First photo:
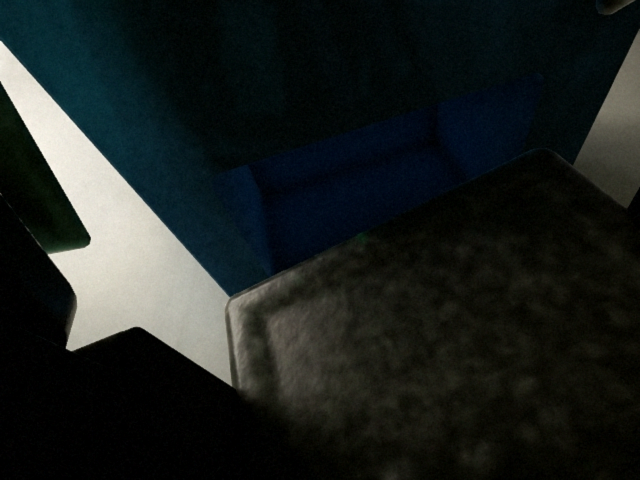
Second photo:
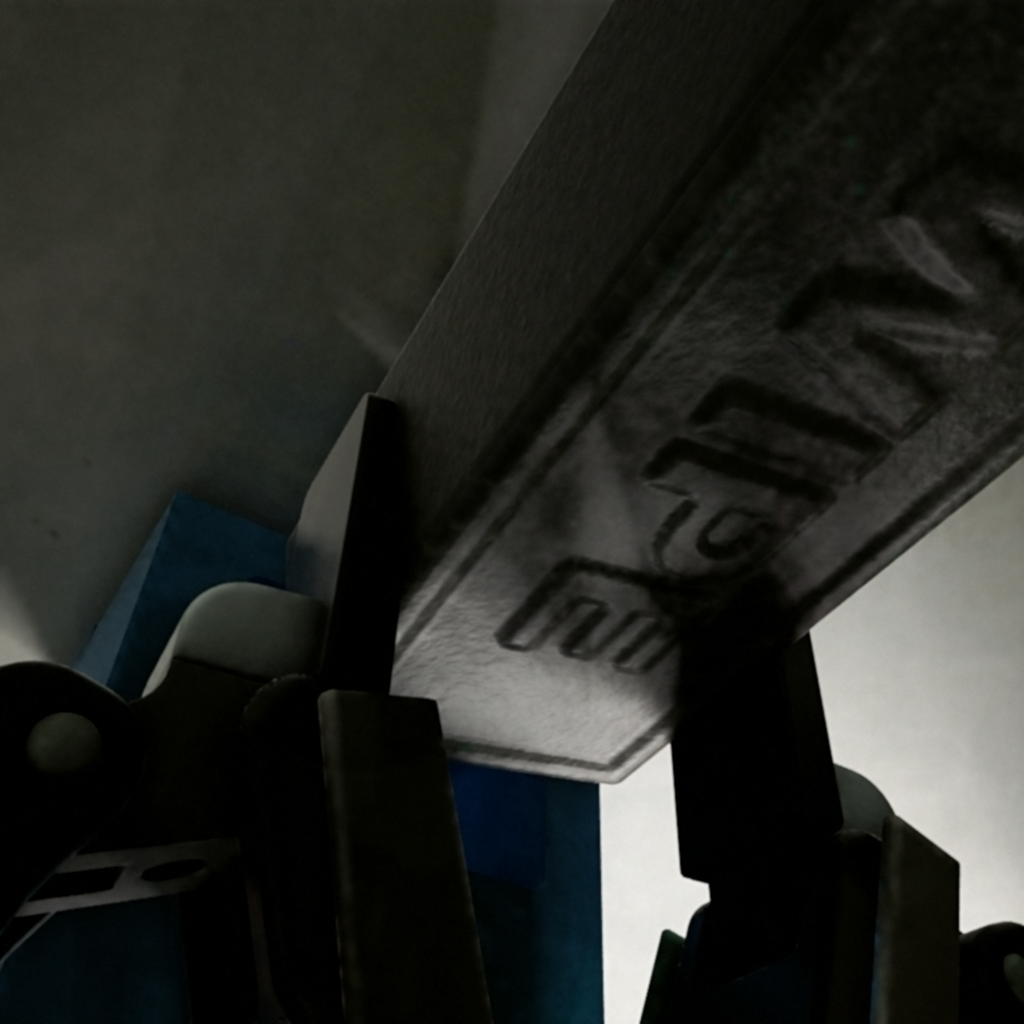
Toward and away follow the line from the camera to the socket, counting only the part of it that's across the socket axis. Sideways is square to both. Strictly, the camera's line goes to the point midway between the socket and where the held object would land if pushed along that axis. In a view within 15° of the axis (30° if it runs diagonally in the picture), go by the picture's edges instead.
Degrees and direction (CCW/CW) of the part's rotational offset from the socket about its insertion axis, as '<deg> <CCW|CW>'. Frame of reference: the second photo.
10 CCW
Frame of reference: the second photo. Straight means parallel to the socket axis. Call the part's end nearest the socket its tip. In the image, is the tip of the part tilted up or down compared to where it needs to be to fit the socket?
down
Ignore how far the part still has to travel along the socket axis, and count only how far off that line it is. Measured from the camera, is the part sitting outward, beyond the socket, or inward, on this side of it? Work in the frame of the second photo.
Outward
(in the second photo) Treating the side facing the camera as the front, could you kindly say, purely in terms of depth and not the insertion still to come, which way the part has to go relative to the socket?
Toward the front
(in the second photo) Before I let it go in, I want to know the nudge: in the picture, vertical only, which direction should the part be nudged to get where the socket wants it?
Down
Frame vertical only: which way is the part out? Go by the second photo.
Toward the top
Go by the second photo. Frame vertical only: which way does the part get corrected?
Toward the bottom
